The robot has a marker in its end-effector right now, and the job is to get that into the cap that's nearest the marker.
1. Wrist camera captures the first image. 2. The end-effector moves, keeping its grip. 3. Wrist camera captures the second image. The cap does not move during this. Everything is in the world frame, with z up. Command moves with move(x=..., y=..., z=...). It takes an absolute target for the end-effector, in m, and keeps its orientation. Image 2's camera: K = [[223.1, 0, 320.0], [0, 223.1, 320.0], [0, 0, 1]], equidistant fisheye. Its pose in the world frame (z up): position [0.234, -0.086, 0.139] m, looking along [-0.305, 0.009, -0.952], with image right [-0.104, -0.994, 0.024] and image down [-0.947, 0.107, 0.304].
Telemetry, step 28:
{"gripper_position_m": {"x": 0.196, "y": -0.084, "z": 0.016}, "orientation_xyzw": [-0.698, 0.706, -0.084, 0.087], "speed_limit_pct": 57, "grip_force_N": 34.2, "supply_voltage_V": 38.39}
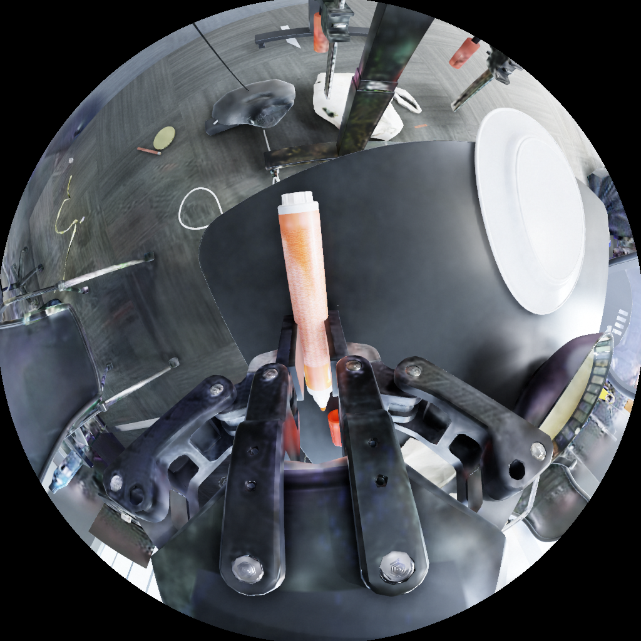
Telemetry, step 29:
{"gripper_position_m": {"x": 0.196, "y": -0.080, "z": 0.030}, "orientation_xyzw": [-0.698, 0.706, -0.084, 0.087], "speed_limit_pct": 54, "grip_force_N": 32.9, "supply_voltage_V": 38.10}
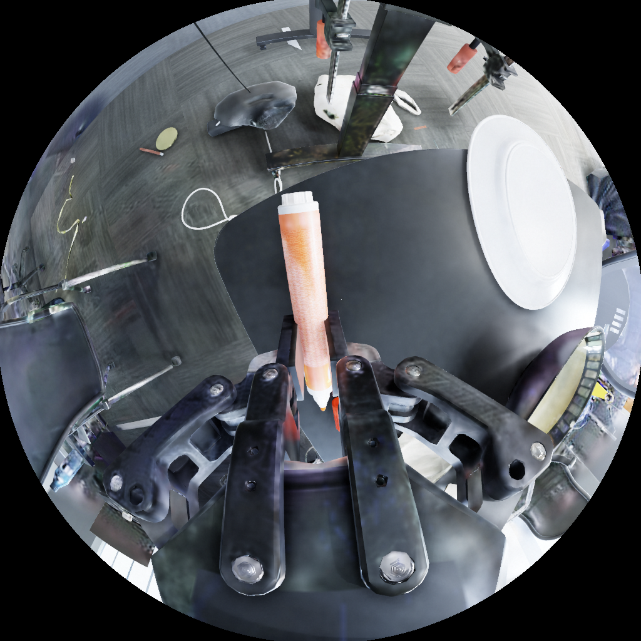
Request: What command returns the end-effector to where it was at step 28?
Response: move(x=0.196, y=-0.084, z=0.016)
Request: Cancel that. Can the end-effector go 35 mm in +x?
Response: move(x=0.231, y=-0.080, z=0.030)
